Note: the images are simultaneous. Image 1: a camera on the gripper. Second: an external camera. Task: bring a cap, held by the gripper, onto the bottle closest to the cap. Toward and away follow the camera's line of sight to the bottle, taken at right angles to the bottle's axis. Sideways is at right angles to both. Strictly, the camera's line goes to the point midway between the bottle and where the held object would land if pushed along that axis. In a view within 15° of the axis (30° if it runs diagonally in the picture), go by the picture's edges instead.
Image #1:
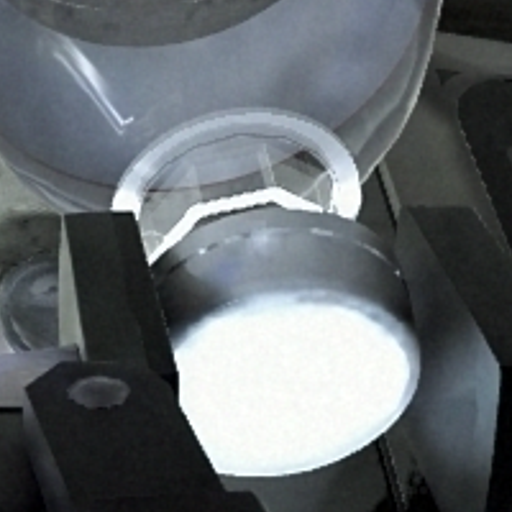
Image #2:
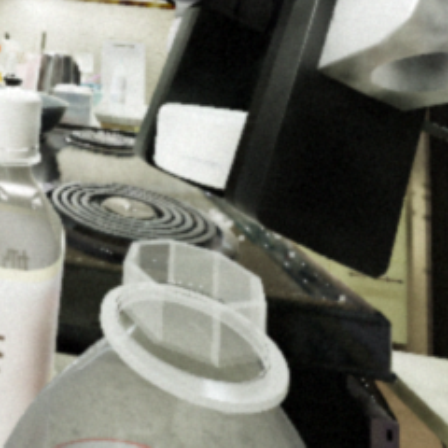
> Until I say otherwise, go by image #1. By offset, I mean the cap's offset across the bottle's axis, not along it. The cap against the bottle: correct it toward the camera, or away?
away

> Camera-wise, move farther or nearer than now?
Farther

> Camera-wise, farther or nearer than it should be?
Nearer
